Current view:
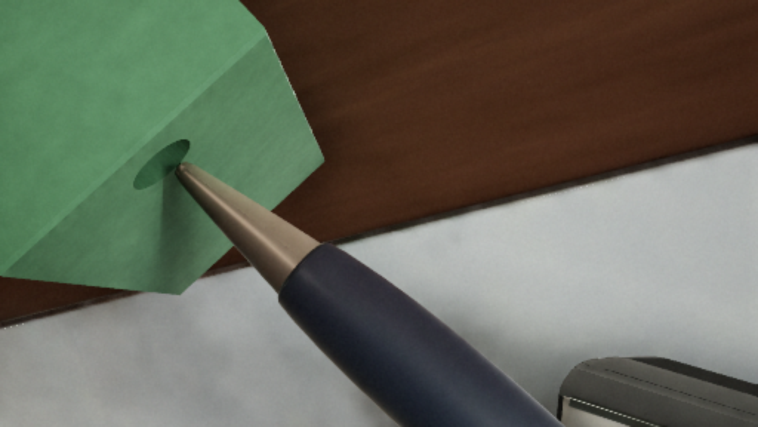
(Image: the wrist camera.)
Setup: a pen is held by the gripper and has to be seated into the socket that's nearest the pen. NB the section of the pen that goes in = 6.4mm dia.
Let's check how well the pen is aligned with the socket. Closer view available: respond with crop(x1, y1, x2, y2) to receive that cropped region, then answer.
crop(110, 30, 460, 380)
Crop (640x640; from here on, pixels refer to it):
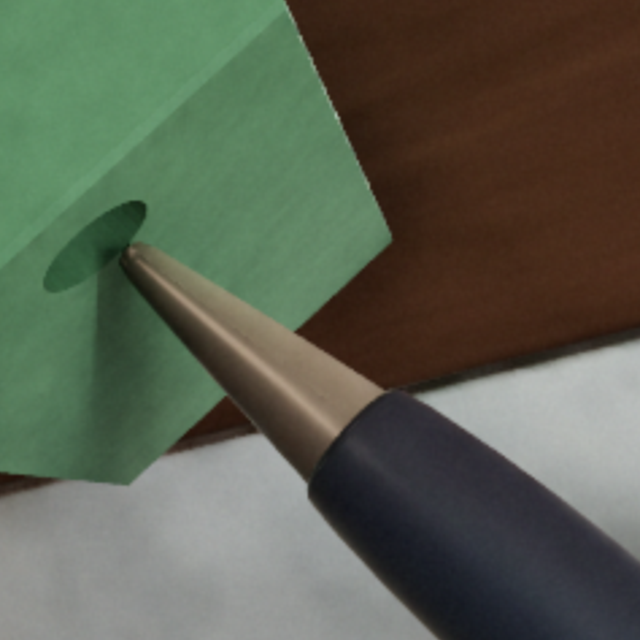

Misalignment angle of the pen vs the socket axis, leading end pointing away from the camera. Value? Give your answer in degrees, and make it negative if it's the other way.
2

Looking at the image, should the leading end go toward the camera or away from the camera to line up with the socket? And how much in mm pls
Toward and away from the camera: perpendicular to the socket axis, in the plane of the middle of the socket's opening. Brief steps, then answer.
Leading end at (126, 250), socket at (95, 246)
Gap along the axis ≈ 0.9 mm
Pushed straight in, it lands at (115, 238)
Its miss has a component of 6.5 px away from the camera
Scale that way ≈ 5.8 px/mm
Offset = 6.5 / 5.8 = 1.1 mm
Answer: Toward, 1.1 mm

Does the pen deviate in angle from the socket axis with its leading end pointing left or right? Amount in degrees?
Left, 6 degrees

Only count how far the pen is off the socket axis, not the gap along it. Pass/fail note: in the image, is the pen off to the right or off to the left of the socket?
Off to the right
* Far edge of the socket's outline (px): (110, 261)
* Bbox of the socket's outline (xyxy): [42, 200, 146, 292]
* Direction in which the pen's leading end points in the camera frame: [-0.76, -0.64, 0.13]
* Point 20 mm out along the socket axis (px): (339, 512)
